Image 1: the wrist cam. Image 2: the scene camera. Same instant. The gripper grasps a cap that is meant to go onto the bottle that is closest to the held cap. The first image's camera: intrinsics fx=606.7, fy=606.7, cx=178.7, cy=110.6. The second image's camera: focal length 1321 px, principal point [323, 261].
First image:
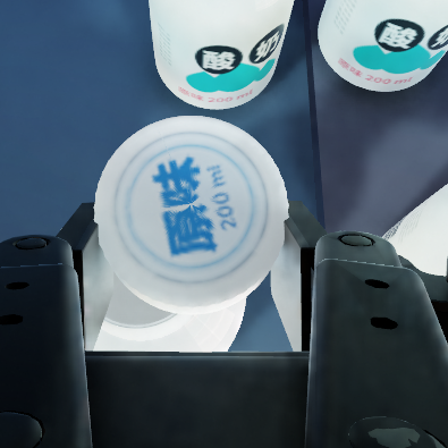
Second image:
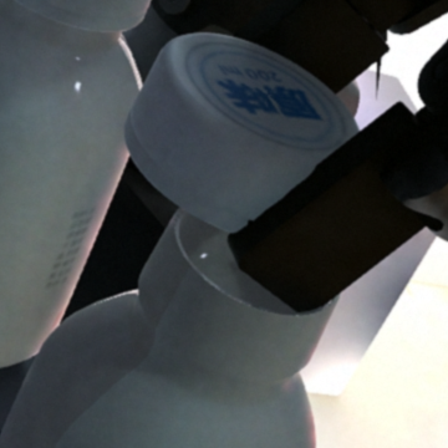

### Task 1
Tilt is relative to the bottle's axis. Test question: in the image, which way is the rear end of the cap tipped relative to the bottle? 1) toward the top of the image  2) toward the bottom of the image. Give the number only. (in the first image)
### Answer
2

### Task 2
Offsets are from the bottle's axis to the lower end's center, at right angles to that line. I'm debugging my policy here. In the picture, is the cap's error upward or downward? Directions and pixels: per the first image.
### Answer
Upward

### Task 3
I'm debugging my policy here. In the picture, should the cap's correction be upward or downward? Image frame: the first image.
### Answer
Downward

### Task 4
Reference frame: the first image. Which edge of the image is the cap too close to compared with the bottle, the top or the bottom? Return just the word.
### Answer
top

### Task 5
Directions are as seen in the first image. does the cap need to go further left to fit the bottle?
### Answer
yes
